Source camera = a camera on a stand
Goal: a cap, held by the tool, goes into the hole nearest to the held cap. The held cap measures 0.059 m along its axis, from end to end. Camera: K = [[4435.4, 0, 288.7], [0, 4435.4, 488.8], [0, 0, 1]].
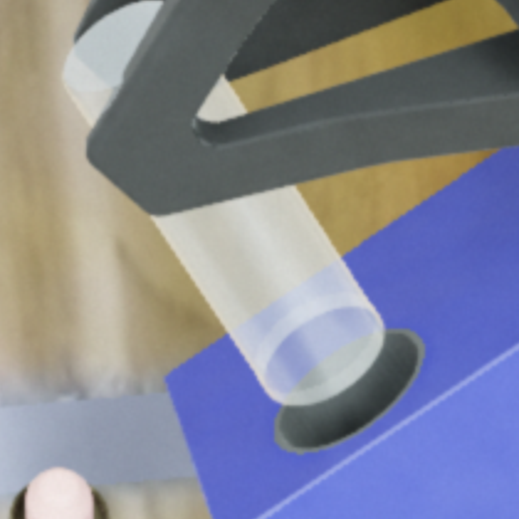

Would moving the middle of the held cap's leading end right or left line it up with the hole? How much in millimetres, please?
0.1 mm left
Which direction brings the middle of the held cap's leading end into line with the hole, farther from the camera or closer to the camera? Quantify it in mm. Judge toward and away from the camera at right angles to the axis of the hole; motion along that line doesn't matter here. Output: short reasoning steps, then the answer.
Leading end at [324, 355], hole at [348, 390]
Gap along the axis ≈ 9.3 mm
Pushed straight in, it lands at [359, 404]
Its miss has a component of 17.2 px closer to the camera
Scale that way ≈ 2.99 px/mm
Offset = 17.2 / 2.99 = 5.8 mm
Answer: 5.8 mm farther
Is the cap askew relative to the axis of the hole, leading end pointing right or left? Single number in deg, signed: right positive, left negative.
-3
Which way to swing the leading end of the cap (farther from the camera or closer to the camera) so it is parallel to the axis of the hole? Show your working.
Leading end at [324, 355]
50 mm back along its center line: [152, 93]
If it were straight, that would be at [126, 85]
The difference has a component of 18.8 px closer to the camera
At about 2.59 px/mm, that's 18.8 / 2.59 = 7.3 mm
Its rear end leans asin(7.3 / 50) = 8° that way, so its leading end points farther from the camera
Answer: Closer
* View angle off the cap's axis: 57°
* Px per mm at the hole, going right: 7.0
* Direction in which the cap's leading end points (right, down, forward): [0.46, 0.69, 0.56]
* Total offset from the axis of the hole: 5.7 mm
